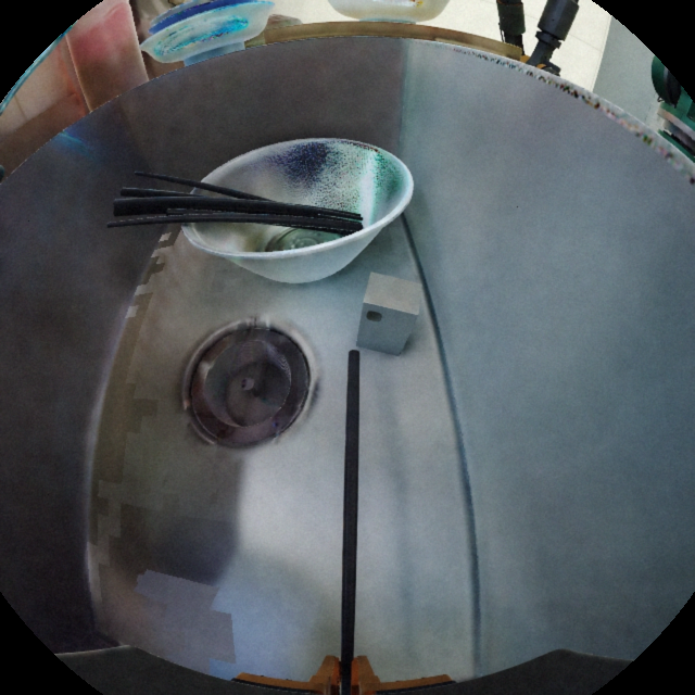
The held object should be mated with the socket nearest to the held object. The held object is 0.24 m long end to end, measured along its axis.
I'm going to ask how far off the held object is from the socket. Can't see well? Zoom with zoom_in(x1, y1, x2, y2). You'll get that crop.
zoom_in(290, 280, 400, 390)
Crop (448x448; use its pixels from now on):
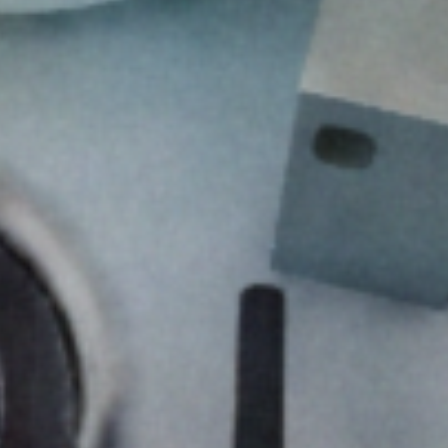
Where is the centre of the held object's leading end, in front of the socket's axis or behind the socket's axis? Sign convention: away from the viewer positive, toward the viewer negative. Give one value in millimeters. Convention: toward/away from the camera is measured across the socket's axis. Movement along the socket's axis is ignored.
5
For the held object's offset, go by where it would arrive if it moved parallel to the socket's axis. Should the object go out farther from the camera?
No
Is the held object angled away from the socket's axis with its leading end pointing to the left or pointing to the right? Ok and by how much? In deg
left, 11°
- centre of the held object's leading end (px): [261, 296]
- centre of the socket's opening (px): [344, 148]
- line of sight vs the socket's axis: 55°
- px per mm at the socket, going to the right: 6.2
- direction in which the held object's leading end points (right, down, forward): [0.02, -0.80, 0.60]
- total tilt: 14°
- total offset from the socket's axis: 9 mm
